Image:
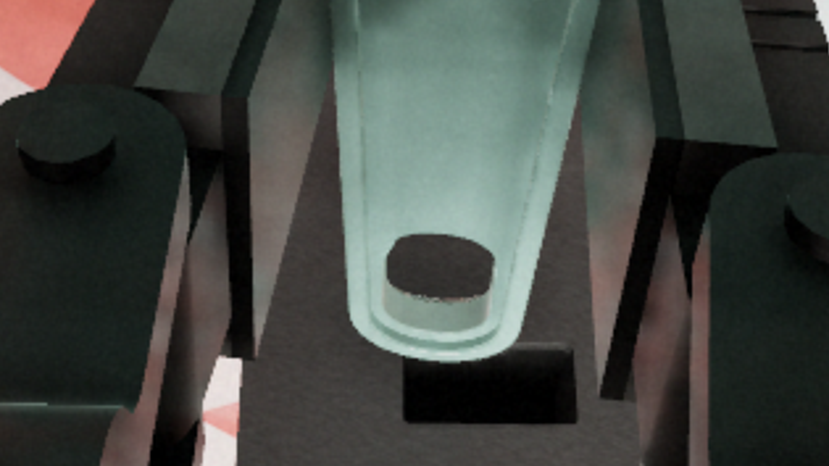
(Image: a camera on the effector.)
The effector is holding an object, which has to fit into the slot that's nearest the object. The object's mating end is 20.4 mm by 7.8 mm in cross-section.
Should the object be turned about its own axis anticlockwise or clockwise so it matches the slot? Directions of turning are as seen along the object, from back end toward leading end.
anticlockwise
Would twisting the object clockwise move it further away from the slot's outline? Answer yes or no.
Yes
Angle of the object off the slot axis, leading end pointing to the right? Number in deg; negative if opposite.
-1
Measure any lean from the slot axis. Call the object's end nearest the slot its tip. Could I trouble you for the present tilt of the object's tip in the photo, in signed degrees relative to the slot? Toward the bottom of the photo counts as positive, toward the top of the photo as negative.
+12°
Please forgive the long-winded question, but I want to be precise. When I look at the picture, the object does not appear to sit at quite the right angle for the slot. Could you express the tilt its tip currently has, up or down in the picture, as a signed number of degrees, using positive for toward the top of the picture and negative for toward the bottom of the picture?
-12°
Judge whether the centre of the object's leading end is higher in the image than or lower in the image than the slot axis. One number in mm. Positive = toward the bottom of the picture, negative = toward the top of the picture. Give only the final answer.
-0.6
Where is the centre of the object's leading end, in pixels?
(433, 333)
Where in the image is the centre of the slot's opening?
(489, 382)
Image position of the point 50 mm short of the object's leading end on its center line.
(456, 77)
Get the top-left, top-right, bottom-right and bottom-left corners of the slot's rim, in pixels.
(402, 341), (573, 342), (578, 424), (403, 422)
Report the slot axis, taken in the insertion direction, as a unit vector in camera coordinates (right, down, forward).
[0.01, 0.46, 0.89]
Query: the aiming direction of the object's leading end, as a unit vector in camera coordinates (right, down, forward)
[0.00, 0.63, 0.77]
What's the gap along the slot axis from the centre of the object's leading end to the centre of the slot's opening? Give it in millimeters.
Hard to tell from nearly end-on: roughly 7 to 27 mm. A look from the side would settle it.
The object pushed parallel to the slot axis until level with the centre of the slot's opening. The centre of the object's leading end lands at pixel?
(427, 378)
